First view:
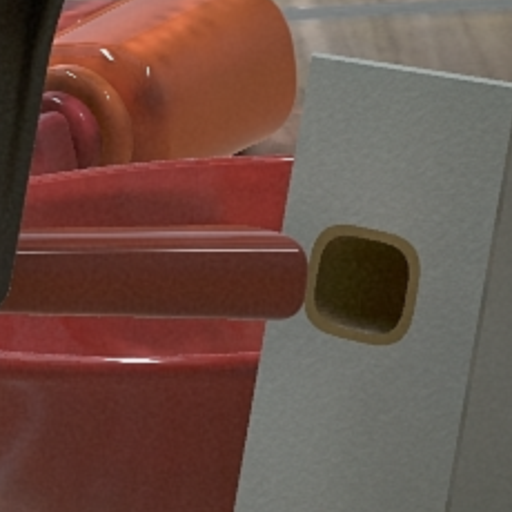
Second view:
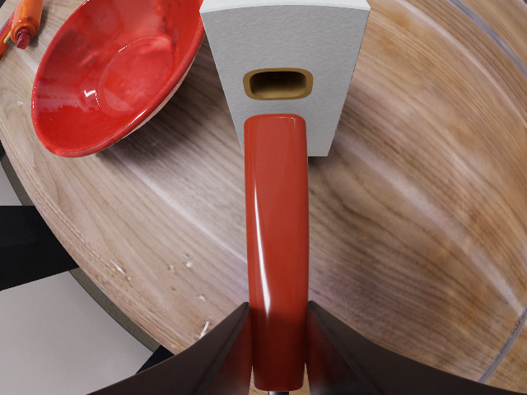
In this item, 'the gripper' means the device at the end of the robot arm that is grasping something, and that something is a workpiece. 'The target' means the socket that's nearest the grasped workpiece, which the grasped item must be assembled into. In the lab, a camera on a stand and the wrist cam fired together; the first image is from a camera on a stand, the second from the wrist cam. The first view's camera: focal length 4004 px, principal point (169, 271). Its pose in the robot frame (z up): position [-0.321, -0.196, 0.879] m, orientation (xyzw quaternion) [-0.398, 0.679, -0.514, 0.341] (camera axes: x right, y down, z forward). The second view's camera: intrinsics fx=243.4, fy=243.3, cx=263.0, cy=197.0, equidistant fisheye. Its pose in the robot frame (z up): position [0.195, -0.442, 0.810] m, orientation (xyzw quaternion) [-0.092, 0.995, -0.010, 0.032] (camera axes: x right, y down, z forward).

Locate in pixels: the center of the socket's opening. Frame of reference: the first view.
(361, 284)
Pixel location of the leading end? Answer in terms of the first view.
(276, 272)
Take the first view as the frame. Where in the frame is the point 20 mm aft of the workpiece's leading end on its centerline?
(174, 273)
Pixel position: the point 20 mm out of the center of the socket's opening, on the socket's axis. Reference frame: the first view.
(263, 271)
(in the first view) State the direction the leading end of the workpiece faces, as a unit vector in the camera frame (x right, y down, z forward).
[0.78, -0.01, 0.63]
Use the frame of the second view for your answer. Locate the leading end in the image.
(274, 118)
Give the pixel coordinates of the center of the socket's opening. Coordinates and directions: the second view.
(278, 85)
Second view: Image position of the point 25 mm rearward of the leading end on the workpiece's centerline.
(277, 191)
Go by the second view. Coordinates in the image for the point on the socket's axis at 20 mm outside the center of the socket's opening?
(279, 128)
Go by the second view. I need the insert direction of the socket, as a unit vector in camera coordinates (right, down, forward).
[0.01, -0.95, 0.31]
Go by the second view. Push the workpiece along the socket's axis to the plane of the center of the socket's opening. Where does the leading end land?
(273, 85)
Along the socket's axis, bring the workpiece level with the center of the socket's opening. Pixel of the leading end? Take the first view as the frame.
(354, 283)
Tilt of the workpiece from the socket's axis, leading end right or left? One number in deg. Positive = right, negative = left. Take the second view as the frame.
-0.7
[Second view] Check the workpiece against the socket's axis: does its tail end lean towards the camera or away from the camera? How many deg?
6.1 degrees away
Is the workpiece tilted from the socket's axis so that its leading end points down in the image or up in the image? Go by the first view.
up
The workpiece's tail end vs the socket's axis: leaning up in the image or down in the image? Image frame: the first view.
down
